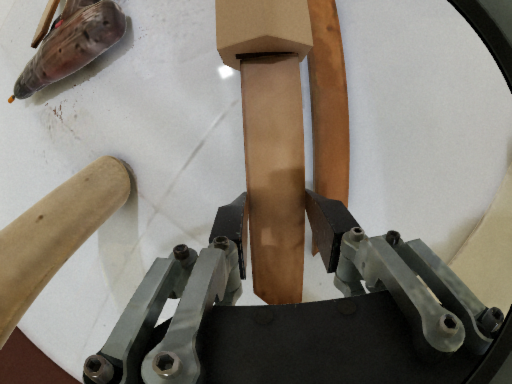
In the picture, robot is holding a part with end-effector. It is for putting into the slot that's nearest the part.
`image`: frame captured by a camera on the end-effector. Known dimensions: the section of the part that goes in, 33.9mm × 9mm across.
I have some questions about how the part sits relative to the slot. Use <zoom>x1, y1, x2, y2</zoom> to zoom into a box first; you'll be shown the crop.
<zoom>140, 20, 440, 320</zoom>
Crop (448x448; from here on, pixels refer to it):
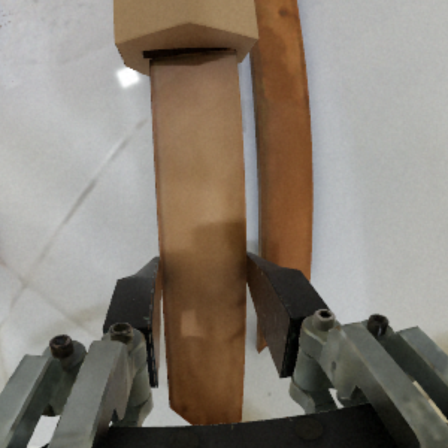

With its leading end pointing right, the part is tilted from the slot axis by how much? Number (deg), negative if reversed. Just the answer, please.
0

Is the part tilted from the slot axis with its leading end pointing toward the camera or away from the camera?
away

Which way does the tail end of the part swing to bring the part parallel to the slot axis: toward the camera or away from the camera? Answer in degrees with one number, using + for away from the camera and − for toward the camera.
3

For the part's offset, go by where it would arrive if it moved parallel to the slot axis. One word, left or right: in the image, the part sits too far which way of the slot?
right

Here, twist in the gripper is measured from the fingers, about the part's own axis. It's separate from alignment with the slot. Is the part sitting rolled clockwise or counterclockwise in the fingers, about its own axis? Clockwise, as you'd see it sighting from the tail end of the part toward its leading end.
counterclockwise

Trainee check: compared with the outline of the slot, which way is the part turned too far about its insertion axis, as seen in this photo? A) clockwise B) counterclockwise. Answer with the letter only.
B

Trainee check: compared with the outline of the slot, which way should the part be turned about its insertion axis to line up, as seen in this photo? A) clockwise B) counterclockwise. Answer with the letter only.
A

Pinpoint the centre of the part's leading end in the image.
[193, 55]

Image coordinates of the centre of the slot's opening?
[185, 52]

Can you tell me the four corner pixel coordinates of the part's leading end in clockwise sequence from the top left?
[149, 56], [236, 48], [235, 57], [153, 63]

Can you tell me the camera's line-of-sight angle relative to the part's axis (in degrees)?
68°

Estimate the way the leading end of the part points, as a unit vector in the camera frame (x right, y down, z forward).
[-0.05, -0.98, -0.21]

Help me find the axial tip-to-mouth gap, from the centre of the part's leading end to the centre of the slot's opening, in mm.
2 mm

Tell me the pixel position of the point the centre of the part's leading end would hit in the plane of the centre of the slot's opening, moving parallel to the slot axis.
[193, 51]
